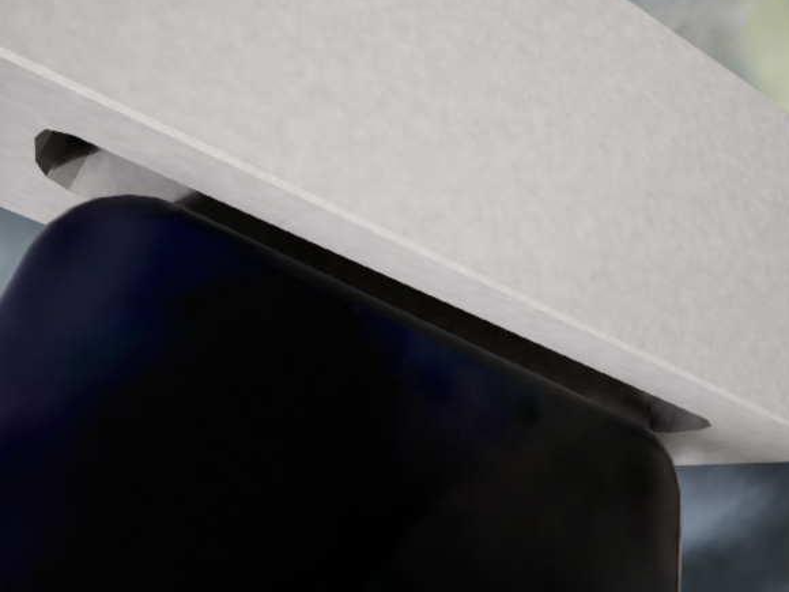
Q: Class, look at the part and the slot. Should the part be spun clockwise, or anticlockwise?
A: anticlockwise
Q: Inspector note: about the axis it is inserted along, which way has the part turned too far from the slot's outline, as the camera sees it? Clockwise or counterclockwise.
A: clockwise
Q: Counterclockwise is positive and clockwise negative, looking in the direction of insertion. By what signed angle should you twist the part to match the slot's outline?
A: +6°
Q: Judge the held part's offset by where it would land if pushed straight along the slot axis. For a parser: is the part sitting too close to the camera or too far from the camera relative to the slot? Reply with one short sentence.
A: It is too far from the camera.
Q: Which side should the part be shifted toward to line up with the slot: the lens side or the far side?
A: the lens side
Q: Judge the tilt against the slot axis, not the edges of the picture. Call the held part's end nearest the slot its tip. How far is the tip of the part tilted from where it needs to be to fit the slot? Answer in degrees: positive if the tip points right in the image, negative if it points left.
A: -3°
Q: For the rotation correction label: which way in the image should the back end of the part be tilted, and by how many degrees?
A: Left, 3°
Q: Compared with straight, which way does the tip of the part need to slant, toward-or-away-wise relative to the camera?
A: Toward the camera
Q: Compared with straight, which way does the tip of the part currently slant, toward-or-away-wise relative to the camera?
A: Away from the camera
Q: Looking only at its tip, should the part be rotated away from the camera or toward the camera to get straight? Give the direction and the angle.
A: Toward the camera, 4°
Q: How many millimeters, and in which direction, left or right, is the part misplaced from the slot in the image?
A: 2 mm, right
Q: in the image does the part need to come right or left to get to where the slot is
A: left
